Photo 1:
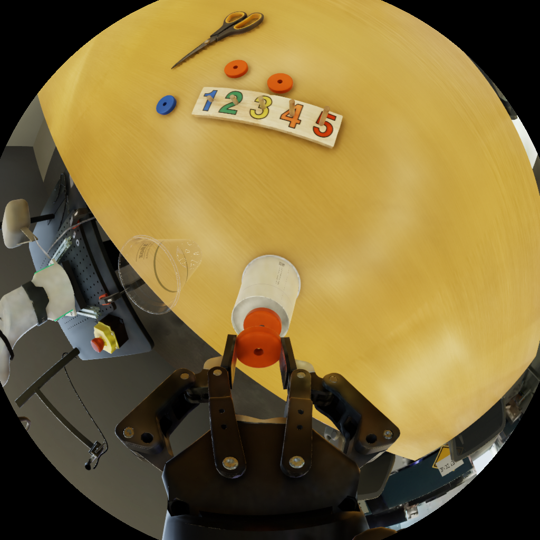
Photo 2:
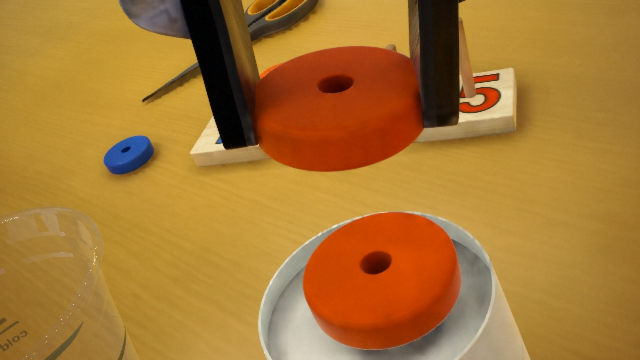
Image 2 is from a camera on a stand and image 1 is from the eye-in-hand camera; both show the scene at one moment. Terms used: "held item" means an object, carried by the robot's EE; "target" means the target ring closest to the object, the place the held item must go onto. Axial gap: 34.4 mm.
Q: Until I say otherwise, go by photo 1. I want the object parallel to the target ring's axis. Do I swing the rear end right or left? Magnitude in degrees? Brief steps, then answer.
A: Leading end at [258, 344]
10 mm back along its center line: [258, 352]
If it were straight, that would be at [256, 352]
The difference has a component of 2.1 px right
At about 1.32 px/mm, that's 2.1 / 1.32 = 1.6 mm
Its rear end leans asin(1.6 / 10) = 9° that way, so its leading end points left
Answer: Left, 9 degrees
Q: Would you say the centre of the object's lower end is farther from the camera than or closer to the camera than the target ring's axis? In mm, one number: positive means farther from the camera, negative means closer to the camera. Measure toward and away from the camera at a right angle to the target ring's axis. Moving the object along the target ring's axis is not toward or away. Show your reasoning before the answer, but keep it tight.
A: Photo 1: leading end at [258, 344], target ring at [261, 328]
Photo 2: leading end at [341, 123], target ring at [375, 261]
Let g be the gap along the axis, d the offset away from photo 1's camera, and s the offset to the right in photo 1
s ≈ 0.8 mm
In photo 1 it looks 13.1 mm out along the axis: 0.57 g + 0.82 d = 13.1
In photo 2 it looks 30.2 mm out along the axis: 0.73 g - 0.65 d - 0.22 s = 30.2
Solving: g = 34.5 mm, d = -8.0 mm
Answer: -8.0
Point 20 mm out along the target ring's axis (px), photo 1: [258, 340]
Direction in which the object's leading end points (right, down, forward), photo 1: [-0.05, -0.31, 0.95]
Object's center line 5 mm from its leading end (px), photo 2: [338, 103]
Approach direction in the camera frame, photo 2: [0.30, 0.77, 0.57]
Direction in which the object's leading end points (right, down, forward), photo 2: [0.15, 0.80, 0.59]
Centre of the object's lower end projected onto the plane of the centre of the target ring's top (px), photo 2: [381, 237]
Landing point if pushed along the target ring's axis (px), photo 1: [264, 321]
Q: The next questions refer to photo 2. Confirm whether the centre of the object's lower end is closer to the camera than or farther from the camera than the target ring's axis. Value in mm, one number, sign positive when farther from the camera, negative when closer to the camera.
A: 7.5
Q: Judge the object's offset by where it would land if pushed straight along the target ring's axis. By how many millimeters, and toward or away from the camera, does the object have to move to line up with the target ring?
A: 7.5 mm toward the camera.
